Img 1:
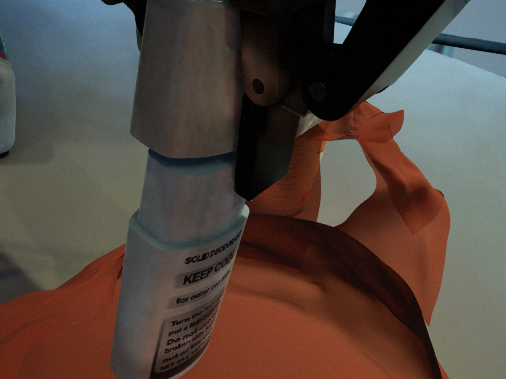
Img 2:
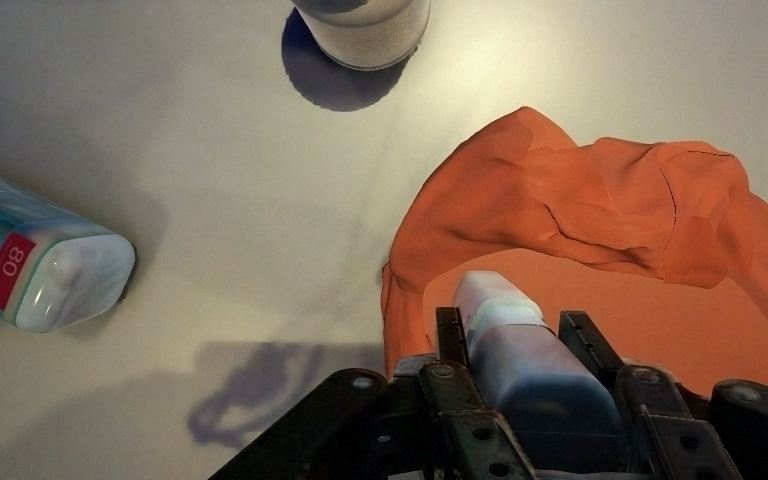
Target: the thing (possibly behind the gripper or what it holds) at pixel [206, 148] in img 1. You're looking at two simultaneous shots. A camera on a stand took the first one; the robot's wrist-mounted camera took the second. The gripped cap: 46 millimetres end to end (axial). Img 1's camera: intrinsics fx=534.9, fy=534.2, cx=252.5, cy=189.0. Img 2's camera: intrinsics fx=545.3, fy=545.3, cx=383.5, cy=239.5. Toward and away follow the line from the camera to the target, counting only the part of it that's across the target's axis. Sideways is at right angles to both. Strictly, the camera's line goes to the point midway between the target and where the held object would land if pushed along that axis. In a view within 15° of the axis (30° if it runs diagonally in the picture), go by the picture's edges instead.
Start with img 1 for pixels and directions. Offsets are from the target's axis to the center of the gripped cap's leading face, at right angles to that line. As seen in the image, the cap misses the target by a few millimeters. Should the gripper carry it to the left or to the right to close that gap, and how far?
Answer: To the right, 3 mm
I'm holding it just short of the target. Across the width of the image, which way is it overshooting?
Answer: To the left.
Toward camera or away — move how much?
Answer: 1 mm toward the camera.
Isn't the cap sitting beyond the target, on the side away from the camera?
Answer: Yes
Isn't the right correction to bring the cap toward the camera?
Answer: Yes
